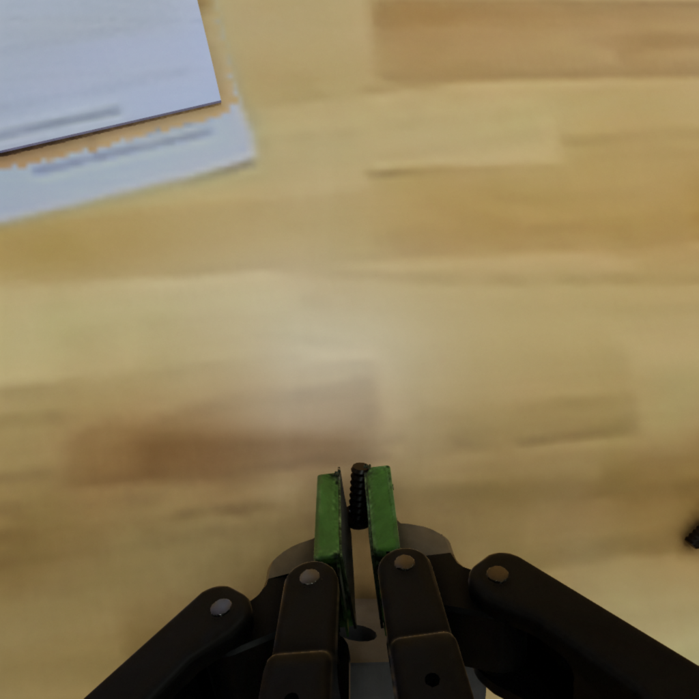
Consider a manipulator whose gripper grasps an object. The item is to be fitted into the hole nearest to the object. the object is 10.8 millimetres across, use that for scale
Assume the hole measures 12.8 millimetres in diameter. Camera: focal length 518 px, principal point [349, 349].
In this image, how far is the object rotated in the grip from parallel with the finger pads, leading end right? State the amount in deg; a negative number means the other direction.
-10
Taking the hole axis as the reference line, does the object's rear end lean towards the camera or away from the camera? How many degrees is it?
Towards, 22 deg
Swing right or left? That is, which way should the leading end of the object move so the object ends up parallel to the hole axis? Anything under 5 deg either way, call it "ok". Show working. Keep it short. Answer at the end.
Leading end at [357, 524]
10 mm back along its center line: [359, 495]
If it were straight, that would be at [360, 491]
The difference has a component of 1.1 px left
At about 3.29 px/mm, that's 1.1 / 3.29 = 0.3 mm
Its rear end leans asin(0.3 / 10) = 2° that way, so its leading end points right
Answer: ok
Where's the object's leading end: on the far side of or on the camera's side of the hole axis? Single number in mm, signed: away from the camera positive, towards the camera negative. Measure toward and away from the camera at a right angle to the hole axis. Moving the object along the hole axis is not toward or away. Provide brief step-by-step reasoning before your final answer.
Leading end at [357, 524], hole at [356, 632]
Gap along the axis ≈ 33.6 mm
Pushed straight in, it lands at [344, 641]
Its miss has a component of 10.4 px towards the camera
Scale that way ≈ 1.33 px/mm
Offset = 10.4 / 1.33 = 7.8 mm
Answer: -7.8
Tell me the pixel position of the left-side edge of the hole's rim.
[336, 629]
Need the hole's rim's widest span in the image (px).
41 px
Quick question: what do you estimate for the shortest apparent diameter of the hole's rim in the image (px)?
16 px
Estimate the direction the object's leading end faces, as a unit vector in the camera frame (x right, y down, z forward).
[-0.05, 0.97, 0.24]
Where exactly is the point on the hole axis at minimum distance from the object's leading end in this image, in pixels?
[368, 521]
